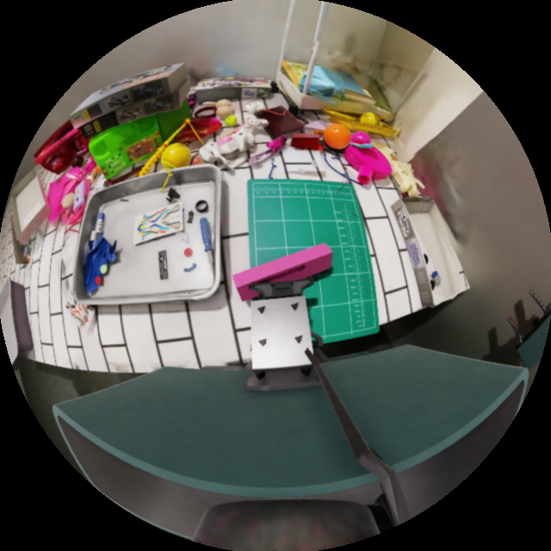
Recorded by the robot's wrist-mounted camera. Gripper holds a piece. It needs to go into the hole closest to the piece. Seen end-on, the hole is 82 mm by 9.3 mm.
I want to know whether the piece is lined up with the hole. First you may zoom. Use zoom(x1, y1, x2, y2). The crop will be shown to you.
zoom(210, 220, 320, 330)
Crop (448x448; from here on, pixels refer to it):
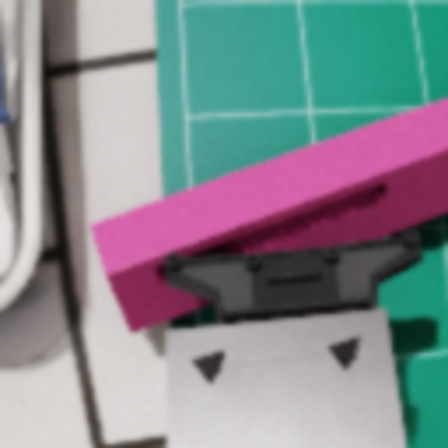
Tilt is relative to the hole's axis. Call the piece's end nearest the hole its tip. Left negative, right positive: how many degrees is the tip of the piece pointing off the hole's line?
19°
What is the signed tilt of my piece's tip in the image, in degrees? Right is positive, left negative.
19°
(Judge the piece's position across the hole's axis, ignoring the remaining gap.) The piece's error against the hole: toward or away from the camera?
Toward
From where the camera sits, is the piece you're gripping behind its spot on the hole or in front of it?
In front
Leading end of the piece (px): (292, 247)
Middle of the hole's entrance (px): (275, 233)
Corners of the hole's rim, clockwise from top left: (154, 268), (386, 181), (386, 200), (160, 285)
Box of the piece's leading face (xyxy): [165, 228, 417, 265]
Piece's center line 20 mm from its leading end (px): (296, 300)
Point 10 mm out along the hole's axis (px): (286, 254)
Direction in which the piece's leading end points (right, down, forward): [-0.04, -0.74, 0.67]
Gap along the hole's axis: 15.9 mm
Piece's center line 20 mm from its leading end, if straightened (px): (318, 295)
